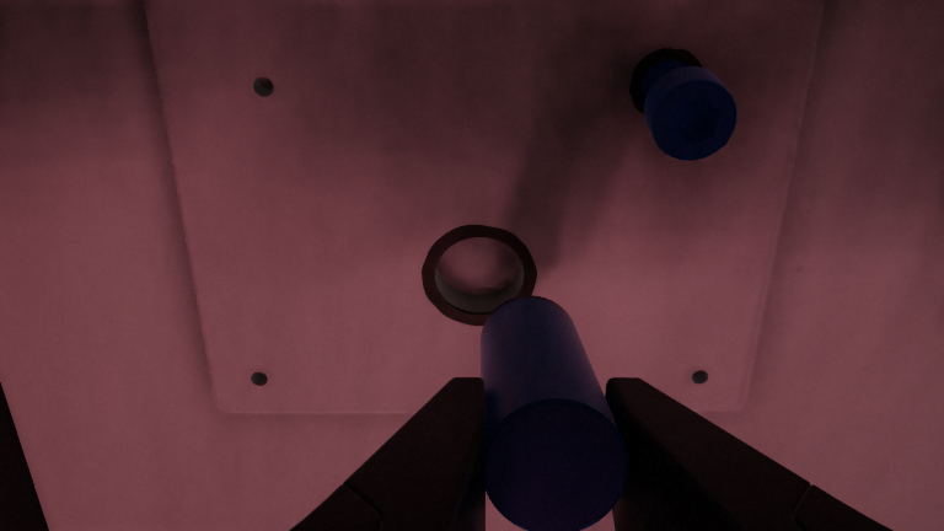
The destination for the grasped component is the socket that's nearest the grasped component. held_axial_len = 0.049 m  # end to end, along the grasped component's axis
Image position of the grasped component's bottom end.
(528, 341)
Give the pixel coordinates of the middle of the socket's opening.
(479, 277)
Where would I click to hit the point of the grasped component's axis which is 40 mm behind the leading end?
(547, 435)
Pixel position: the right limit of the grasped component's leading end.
(577, 337)
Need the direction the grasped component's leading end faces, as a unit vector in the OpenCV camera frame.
[0.01, -0.19, 0.98]
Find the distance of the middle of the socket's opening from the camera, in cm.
16.2 cm
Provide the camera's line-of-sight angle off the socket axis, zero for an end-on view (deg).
29.5 degrees
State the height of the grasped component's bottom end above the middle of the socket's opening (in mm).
24 mm
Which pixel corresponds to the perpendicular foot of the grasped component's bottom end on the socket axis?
(482, 348)
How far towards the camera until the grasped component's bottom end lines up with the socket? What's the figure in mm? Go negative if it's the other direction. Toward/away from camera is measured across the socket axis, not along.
-1
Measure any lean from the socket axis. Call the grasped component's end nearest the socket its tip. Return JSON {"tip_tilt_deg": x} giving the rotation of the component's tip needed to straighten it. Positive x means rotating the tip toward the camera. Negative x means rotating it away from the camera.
{"tip_tilt_deg": 17.7}
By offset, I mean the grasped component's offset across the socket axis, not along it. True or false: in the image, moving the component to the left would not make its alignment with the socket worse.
True
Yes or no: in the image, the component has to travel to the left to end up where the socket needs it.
Yes
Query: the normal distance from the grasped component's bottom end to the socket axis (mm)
8 mm
